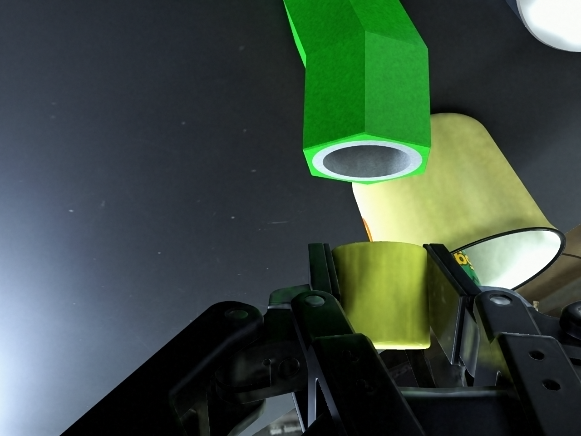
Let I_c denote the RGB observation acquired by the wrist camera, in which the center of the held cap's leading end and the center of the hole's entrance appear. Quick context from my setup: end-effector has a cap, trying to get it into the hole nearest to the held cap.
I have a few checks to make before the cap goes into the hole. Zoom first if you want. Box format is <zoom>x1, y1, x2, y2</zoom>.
<zoom>260, 70, 570, 380</zoom>
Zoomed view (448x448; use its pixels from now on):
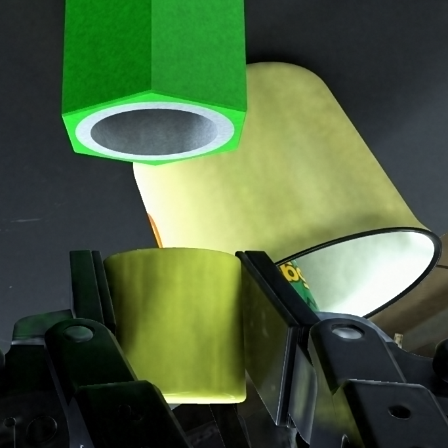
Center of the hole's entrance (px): (153, 133)
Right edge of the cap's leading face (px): (240, 262)
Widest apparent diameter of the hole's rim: 128 px
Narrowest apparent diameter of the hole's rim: 47 px
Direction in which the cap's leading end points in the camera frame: [0.03, -0.96, 0.28]
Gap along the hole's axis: 34.3 mm
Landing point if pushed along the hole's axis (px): (169, 119)
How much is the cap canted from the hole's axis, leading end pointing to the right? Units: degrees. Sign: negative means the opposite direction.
-1
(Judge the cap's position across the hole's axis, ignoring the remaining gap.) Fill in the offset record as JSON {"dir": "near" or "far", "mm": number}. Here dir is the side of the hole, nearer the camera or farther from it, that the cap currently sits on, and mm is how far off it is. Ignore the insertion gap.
{"dir": "near", "mm": 9.0}
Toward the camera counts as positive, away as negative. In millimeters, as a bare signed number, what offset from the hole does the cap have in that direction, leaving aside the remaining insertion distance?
9.0
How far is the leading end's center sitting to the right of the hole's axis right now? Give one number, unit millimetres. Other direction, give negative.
3.9
